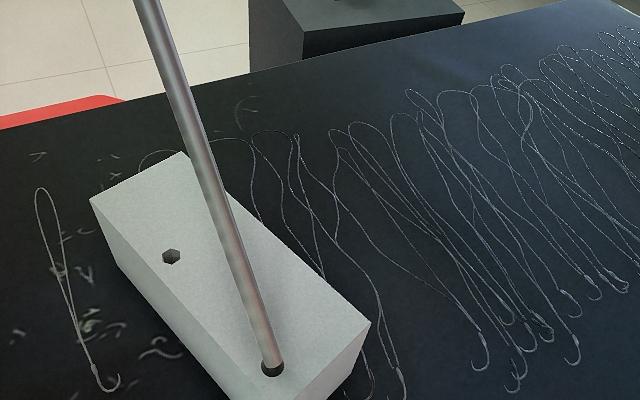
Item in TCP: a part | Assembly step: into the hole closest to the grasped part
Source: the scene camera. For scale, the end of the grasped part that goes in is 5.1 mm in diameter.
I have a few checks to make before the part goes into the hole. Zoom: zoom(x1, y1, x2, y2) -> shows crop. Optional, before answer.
zoom(220, 290, 330, 400)
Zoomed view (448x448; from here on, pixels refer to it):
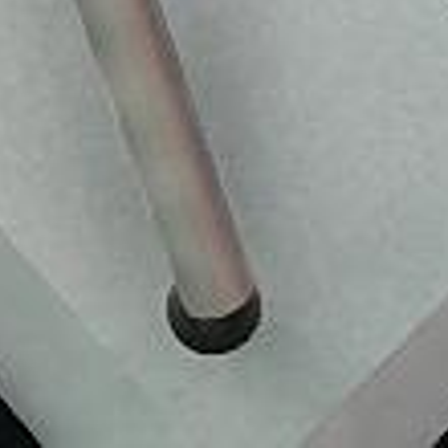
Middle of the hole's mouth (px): x=214, y=307
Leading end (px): x=219, y=292
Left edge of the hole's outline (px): x=165, y=305
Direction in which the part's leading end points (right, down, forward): [0.24, 0.90, 0.36]
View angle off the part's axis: 52 degrees
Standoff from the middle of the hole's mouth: 2 mm
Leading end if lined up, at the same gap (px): x=214, y=296
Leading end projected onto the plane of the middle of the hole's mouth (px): x=219, y=304

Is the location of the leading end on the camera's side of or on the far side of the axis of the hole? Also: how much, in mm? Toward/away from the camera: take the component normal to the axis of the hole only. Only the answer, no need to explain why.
0 mm

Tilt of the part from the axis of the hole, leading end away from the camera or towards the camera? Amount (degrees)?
Towards, 29 degrees

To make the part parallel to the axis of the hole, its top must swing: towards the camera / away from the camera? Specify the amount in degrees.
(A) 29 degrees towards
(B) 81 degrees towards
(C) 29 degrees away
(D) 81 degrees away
A
